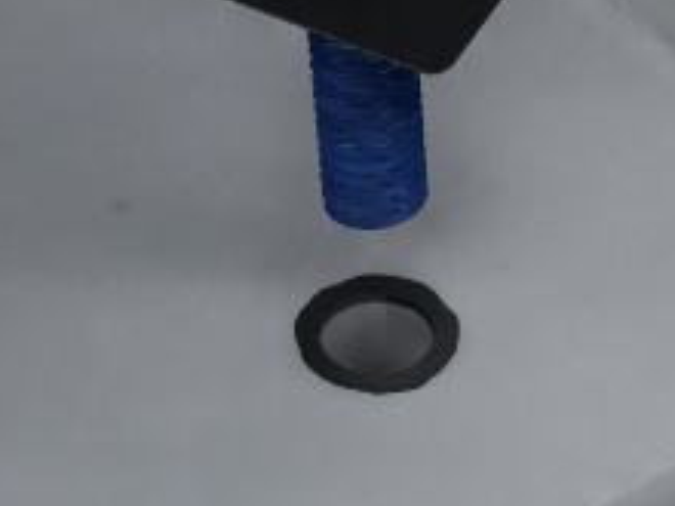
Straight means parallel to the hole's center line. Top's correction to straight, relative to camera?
7° toward the camera.

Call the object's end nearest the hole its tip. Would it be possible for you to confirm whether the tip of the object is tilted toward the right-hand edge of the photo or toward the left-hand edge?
It is tilted toward the right-hand edge.

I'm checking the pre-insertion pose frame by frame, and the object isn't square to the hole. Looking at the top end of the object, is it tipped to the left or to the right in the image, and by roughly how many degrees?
To the left, about 3°

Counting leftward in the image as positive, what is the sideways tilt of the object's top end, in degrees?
3°

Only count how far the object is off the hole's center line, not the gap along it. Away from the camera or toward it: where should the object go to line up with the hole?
Toward it

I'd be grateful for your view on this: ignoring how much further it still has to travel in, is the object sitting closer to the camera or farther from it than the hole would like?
farther

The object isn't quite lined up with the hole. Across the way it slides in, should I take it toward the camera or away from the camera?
toward
